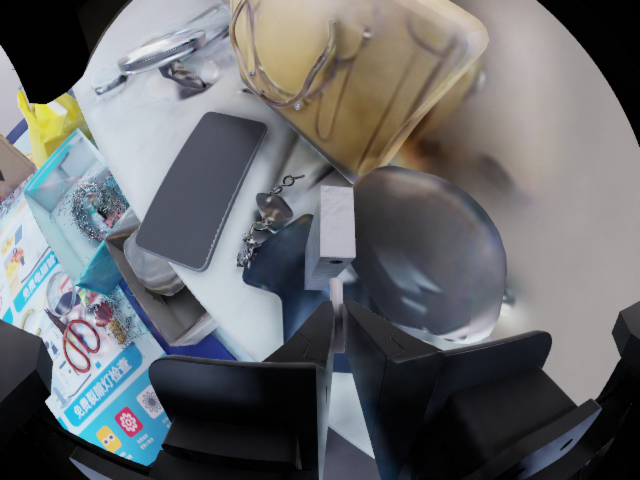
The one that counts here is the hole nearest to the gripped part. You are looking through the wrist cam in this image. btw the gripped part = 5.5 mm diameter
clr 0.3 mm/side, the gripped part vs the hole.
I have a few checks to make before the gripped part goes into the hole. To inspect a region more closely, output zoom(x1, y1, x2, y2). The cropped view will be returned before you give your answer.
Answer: zoom(300, 230, 420, 350)
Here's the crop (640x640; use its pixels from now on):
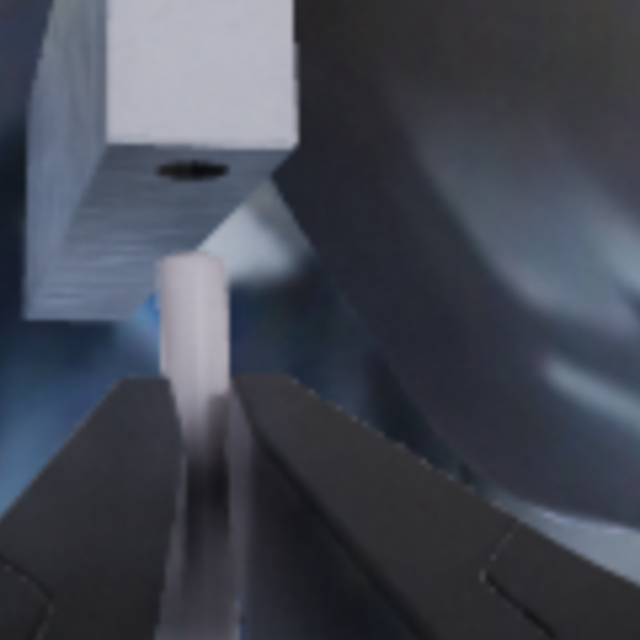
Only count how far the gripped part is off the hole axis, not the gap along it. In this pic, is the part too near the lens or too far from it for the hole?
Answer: Too far
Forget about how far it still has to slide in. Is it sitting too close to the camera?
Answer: No
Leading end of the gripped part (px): (191, 259)
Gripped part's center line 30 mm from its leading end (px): (202, 622)
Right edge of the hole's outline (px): (231, 170)
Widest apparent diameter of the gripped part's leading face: 66 px
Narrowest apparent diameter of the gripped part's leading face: 17 px
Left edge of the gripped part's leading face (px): (157, 260)
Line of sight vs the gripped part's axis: 75 deg
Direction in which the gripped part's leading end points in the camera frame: [-0.01, -0.92, 0.40]
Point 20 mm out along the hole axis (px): (193, 419)
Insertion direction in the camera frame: [0.01, -0.95, 0.32]
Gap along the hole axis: 6.3 mm
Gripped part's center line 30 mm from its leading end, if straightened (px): (190, 621)
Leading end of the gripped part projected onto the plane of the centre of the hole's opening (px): (191, 185)
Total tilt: 5 deg
